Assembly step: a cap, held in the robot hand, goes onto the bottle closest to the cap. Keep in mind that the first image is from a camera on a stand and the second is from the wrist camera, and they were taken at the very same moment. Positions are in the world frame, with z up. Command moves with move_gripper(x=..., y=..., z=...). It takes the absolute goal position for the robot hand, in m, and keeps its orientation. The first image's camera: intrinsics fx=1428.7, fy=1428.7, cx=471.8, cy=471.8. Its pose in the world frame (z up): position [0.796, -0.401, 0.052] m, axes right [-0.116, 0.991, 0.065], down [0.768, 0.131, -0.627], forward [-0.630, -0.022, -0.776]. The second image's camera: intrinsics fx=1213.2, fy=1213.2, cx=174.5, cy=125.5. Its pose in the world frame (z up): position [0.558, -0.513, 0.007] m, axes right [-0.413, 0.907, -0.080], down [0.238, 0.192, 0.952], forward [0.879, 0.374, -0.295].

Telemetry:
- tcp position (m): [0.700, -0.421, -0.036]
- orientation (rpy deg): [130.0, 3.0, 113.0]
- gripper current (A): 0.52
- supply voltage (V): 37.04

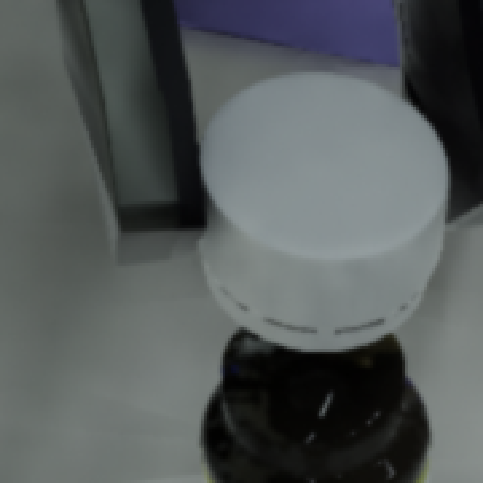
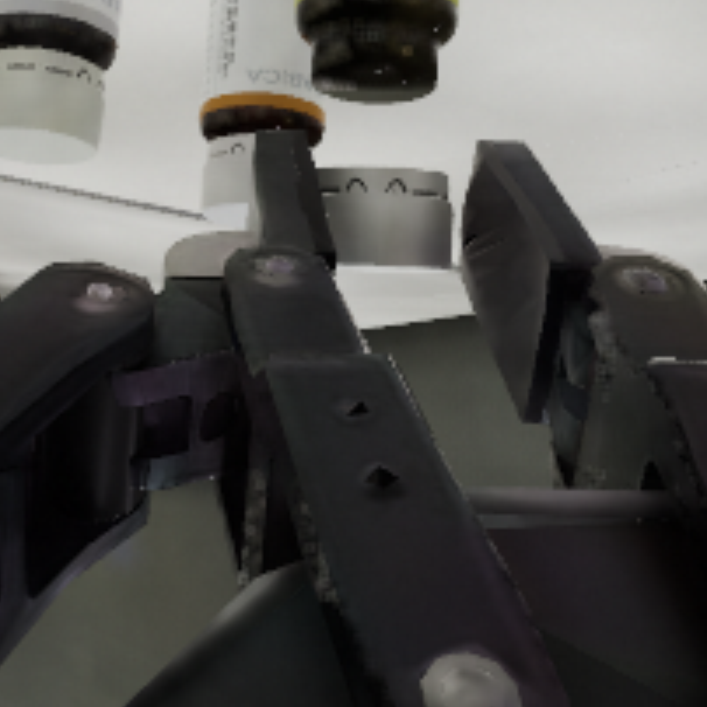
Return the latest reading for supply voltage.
37.04 V
